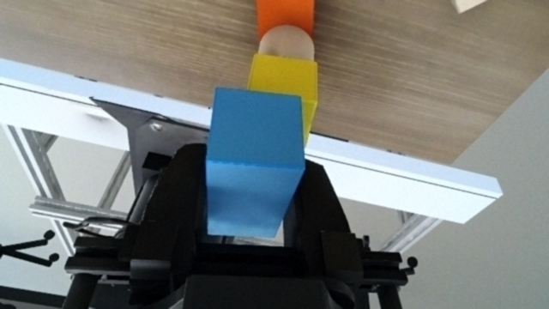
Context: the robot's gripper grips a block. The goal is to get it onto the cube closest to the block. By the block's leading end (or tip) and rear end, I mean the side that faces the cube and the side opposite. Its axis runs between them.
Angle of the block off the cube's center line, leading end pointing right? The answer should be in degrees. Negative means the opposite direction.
-6

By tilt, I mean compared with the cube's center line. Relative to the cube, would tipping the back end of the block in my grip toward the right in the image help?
No

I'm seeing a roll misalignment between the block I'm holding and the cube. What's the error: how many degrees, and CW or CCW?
4° CW

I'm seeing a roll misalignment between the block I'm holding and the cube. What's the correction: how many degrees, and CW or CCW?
4° CCW

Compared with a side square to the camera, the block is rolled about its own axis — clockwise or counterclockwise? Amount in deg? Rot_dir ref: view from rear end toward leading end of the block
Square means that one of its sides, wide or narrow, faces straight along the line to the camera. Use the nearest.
4° clockwise

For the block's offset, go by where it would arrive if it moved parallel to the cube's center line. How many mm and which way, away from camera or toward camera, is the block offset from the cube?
2.4 mm away from the camera.

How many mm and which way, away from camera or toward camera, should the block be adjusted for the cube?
2.4 mm toward the camera.

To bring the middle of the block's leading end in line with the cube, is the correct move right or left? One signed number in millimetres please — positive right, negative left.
10.0

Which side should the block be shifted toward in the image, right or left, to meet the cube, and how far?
Right, 10.0 mm

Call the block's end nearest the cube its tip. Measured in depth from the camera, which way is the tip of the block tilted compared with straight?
Toward the camera

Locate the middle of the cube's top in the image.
x=278, y=123

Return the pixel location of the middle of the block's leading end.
x=251, y=142

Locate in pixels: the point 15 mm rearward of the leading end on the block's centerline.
x=249, y=173

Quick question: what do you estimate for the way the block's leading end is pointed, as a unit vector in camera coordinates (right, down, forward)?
[0.00, -0.84, 0.55]

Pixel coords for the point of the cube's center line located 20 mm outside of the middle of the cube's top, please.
x=274, y=157

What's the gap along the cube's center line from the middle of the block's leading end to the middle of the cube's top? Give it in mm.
11.2 mm

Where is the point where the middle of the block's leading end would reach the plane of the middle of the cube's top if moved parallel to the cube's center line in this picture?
x=254, y=123
